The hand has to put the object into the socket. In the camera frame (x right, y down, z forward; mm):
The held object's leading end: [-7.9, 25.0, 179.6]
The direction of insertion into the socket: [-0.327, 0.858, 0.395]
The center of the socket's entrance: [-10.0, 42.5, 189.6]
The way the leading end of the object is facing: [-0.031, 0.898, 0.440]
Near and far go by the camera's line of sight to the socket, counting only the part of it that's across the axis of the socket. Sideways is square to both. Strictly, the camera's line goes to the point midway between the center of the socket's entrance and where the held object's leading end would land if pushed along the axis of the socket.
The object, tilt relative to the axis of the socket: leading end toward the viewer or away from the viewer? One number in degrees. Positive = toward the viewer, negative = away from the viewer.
-4.5
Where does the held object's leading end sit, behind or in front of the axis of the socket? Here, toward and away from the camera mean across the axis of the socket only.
in front
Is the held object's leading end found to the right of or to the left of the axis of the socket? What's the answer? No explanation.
left
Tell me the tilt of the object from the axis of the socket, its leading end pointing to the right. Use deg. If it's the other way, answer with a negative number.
16.8
